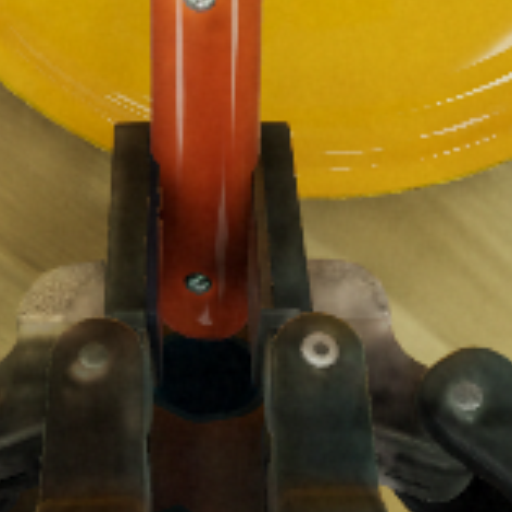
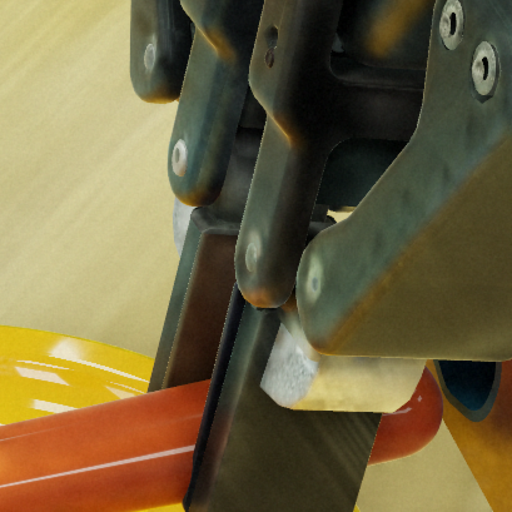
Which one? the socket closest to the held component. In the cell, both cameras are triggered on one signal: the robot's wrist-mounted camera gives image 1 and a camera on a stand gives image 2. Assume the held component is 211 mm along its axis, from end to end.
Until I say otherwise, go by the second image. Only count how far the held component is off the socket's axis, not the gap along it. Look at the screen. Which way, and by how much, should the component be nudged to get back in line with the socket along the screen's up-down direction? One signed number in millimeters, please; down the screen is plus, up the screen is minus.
-7 mm
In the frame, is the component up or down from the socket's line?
It's down from the line in the frame.
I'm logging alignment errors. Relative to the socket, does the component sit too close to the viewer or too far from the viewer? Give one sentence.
It sits too far from the viewer.
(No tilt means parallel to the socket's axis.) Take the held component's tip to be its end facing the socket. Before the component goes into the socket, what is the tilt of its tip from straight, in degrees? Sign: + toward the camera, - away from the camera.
+6°
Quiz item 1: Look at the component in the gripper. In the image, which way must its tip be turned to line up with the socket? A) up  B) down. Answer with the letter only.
B
